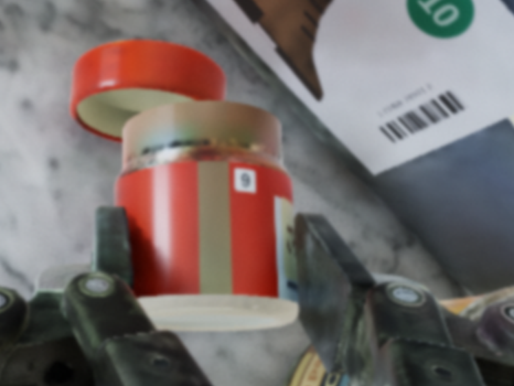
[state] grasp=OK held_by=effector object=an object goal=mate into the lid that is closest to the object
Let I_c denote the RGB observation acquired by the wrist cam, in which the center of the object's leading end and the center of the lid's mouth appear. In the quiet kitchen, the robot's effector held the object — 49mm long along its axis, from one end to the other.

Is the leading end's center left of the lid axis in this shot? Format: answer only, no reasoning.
no
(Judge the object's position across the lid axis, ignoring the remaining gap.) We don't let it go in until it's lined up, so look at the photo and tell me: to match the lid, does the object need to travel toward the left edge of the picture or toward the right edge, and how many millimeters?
Toward the left edge, 15.0 mm
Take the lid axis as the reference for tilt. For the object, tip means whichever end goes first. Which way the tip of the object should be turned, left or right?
It should be turned to the right.
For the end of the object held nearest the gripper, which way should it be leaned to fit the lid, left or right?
left
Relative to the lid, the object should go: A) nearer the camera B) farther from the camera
B
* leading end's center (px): (200, 131)
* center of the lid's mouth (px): (145, 119)
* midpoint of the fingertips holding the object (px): (202, 239)
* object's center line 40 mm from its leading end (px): (203, 285)
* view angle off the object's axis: 69°
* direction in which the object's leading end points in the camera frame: [0.02, -0.97, 0.25]
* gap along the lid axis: 8.3 mm
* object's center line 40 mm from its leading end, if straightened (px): (191, 284)
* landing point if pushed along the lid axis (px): (202, 102)
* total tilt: 4°
